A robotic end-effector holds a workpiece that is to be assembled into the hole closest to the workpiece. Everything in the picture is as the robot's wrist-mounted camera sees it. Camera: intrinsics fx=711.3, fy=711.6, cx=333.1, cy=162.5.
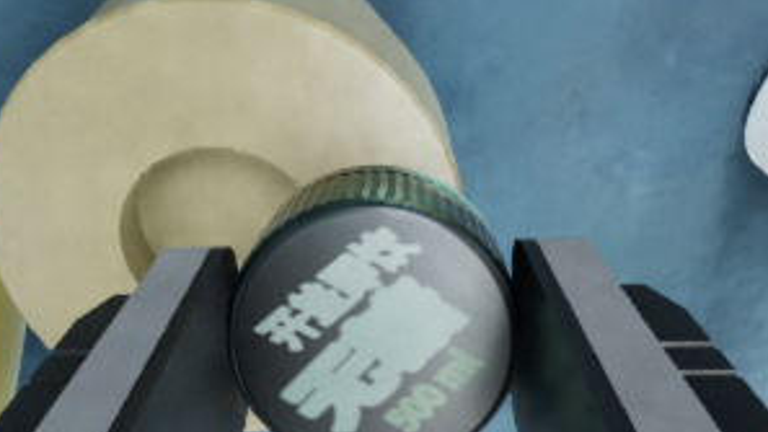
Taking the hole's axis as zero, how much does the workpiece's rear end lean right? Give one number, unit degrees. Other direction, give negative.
-3

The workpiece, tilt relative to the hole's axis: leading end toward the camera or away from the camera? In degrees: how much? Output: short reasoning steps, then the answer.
Leading end at (376, 287)
10 mm back along its center line: (375, 322)
If it were straight, that would be at (375, 336)
The difference has a component of 13.2 px toward the camera
At about 7.76 px/mm, that's 13.2 / 7.76 = 1.7 mm
Its rear end leans asin(1.7 / 10) = 10° that way, so its leading end points away from the camera
Final answer: away, 10°

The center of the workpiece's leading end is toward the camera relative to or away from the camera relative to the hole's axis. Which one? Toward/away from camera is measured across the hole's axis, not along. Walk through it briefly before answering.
Leading end at (376, 287), hole at (221, 243)
Gap along the axis ≈ 22.8 mm
Pushed straight in, it lands at (377, 205)
Its miss has a component of 71.9 px toward the camera
Scale that way ≈ 5.74 px/mm
Offset = 71.9 / 5.74 = 12.5 mm
Final answer: toward

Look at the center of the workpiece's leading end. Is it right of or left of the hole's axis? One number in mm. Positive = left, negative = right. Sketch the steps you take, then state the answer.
Leading end at (376, 287), hole at (221, 243)
Gap along the axis ≈ 22.8 mm
Pushed straight in, it lands at (377, 205)
Its miss has a component of 143.6 px right
Scale that way ≈ 6.47 px/mm
Offset = 143.6 / 6.47 = 22.2 mm
Final answer: -22.2

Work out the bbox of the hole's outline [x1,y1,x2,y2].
[119, 146, 323, 329]

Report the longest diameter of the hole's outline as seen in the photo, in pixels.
208 px

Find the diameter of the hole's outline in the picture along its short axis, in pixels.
178 px

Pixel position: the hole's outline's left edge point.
(119, 219)

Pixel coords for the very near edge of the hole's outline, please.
(238, 149)

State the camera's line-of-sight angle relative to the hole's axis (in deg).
31°

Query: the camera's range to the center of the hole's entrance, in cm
11.4 cm

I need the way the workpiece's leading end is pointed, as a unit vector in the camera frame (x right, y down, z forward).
[0.07, -0.21, 0.98]
